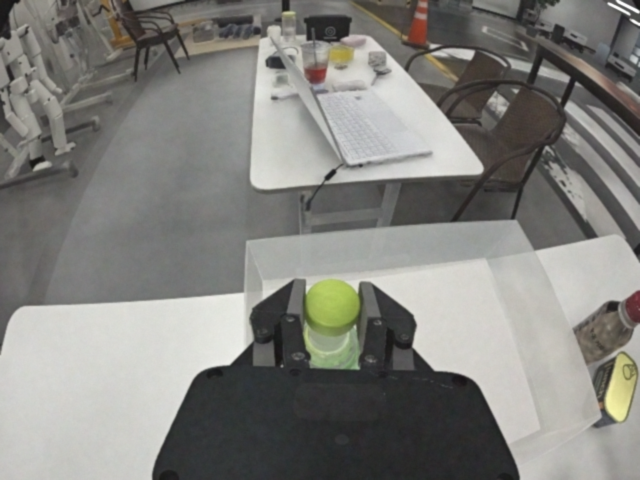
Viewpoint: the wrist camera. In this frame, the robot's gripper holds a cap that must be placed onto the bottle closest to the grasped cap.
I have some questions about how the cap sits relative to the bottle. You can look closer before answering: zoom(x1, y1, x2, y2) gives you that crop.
zoom(270, 280, 380, 390)
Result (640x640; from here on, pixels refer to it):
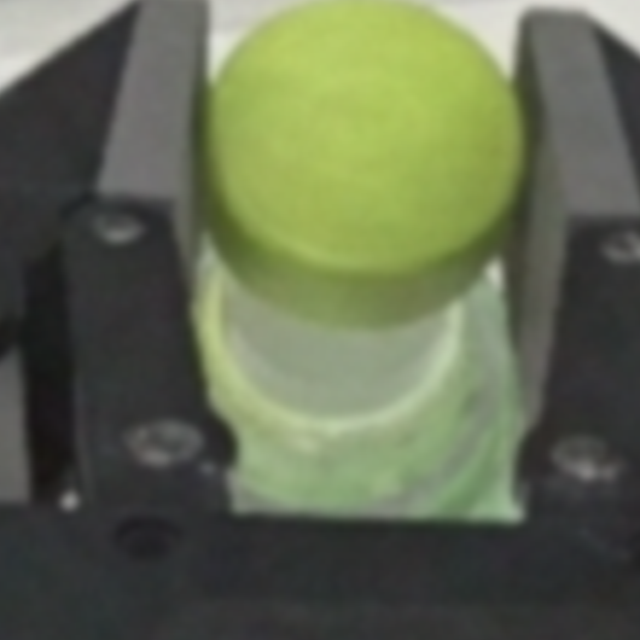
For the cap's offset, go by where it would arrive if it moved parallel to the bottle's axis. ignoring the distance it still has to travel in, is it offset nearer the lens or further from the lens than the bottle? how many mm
nearer the lens, 3 mm
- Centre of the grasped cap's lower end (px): (356,186)
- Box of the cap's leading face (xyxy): [197, 49, 514, 333]
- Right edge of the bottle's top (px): (456,290)
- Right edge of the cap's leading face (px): (514,203)
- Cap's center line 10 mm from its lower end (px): (362,137)
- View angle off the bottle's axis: 22°
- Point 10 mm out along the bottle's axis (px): (343,242)
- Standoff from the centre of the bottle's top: 30 mm
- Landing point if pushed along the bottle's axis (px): (342,302)
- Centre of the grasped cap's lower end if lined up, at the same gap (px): (353,158)
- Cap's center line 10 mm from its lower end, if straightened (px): (362,139)
